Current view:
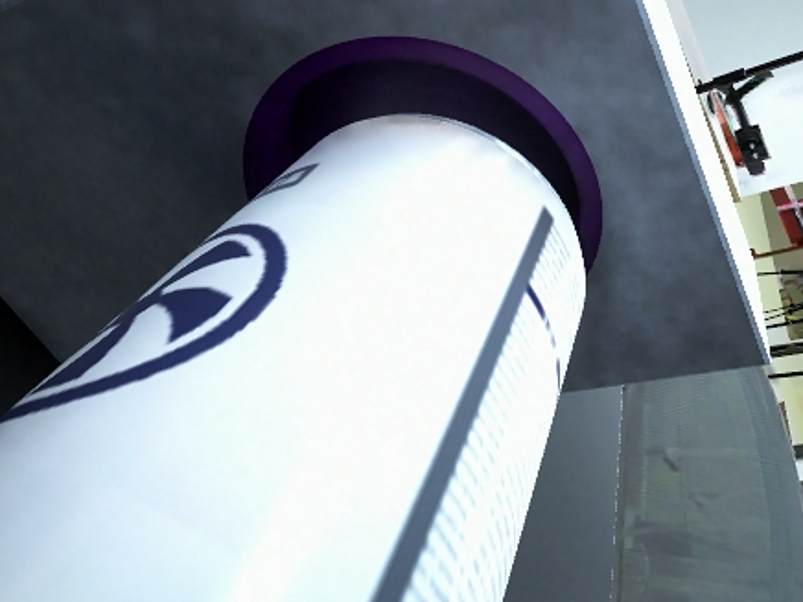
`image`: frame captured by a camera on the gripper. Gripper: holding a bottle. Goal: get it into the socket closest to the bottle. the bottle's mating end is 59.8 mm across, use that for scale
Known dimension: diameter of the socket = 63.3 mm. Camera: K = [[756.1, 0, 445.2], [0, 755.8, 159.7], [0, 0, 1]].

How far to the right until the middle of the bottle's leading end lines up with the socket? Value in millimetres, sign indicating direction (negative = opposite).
-6.3

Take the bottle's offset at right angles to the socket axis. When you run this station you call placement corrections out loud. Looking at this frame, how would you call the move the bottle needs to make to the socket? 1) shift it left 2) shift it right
1

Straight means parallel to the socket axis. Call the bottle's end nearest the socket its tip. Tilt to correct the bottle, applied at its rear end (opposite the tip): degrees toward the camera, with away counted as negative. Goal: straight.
-4.3°

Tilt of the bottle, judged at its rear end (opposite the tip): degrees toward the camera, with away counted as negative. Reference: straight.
4.3°

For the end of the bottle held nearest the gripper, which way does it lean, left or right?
left

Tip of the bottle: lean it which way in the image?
Left

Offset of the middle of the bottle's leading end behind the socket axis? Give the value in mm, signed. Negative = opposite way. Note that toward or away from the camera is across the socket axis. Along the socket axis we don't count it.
4.5

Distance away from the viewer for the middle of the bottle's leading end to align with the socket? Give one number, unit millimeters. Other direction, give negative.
-4.5
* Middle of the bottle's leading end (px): (431, 252)
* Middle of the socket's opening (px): (415, 207)
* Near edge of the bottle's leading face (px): (485, 130)
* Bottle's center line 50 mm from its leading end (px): (309, 446)
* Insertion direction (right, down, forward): [0.22, -0.53, 0.82]
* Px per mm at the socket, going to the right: 5.2
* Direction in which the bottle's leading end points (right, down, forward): [0.31, -0.42, 0.85]
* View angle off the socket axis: 39.2°
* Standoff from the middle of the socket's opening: 5.0 mm
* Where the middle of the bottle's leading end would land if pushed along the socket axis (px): (438, 236)
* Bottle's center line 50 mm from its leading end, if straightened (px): (344, 481)
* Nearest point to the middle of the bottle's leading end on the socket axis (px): (408, 223)
